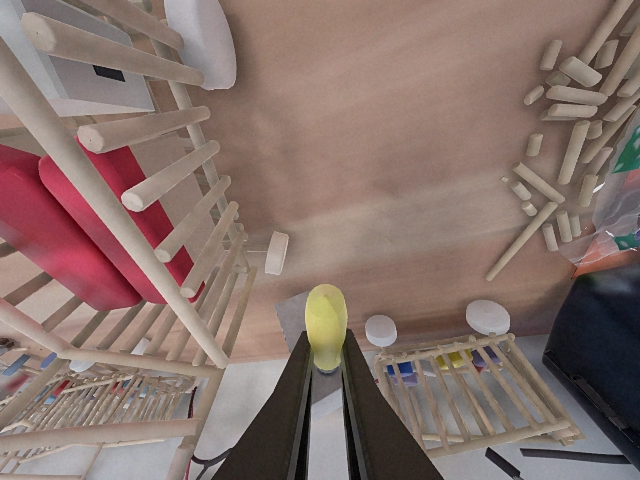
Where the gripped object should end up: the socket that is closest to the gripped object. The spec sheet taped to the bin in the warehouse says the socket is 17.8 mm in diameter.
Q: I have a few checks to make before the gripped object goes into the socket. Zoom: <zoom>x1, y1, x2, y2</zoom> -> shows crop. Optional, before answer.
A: <zoom>260, 270, 410, 420</zoom>
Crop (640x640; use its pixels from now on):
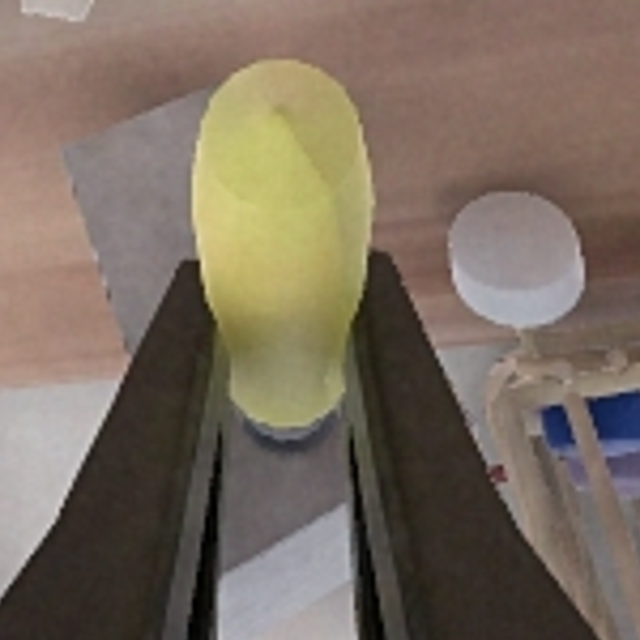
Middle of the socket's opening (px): (287, 391)
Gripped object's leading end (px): (286, 385)
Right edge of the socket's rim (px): (343, 385)
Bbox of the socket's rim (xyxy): [232, 334, 343, 454]
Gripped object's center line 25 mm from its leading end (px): (282, 342)
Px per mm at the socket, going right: 6.2
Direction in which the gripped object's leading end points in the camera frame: [0.04, 0.66, 0.75]
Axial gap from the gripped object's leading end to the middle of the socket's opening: 17.7 mm
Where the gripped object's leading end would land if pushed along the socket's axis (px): (290, 434)
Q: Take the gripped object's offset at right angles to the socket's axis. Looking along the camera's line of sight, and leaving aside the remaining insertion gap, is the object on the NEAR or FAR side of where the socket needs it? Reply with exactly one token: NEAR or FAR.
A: NEAR
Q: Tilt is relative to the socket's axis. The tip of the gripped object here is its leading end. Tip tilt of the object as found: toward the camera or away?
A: As found, the tip is tilted 11.3° away from the camera.
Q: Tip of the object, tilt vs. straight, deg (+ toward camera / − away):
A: -11.3°
